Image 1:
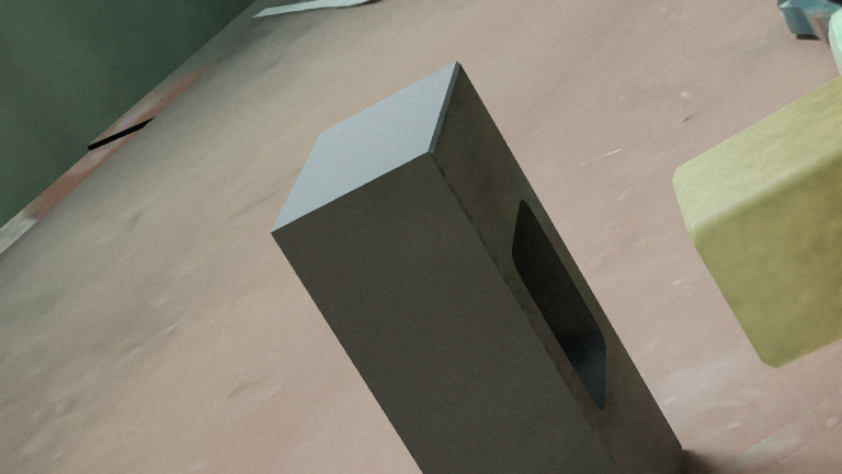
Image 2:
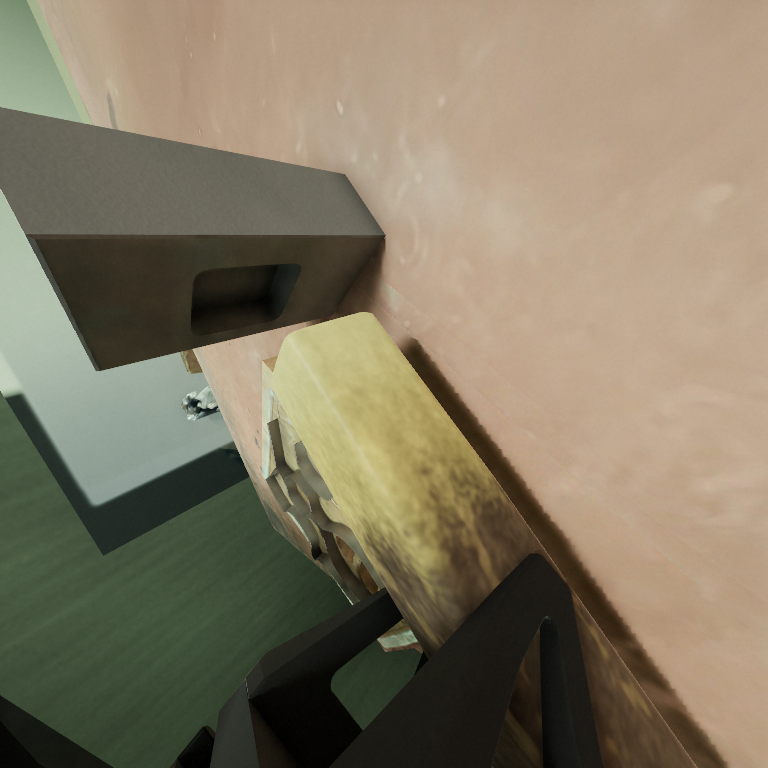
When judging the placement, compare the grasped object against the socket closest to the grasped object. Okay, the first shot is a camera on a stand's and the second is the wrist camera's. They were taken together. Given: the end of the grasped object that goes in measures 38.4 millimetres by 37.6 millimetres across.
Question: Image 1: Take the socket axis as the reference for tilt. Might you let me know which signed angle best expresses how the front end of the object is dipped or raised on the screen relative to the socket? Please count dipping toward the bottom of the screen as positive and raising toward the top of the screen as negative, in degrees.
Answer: +2°
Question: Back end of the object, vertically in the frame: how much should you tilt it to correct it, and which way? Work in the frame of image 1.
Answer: 2°, down
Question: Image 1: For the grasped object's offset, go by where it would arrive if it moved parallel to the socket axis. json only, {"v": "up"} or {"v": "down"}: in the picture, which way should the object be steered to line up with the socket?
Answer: {"v": "up"}
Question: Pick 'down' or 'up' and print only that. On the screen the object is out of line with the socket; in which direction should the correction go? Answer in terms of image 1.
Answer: up
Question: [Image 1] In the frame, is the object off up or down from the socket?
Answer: down
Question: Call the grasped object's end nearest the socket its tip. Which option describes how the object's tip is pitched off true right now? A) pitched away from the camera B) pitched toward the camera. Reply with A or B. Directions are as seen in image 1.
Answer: B
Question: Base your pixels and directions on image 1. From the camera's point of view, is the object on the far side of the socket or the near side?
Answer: The far side
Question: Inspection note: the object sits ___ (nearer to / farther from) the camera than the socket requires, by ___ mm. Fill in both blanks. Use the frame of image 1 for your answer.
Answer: Farther from, 12.0 mm
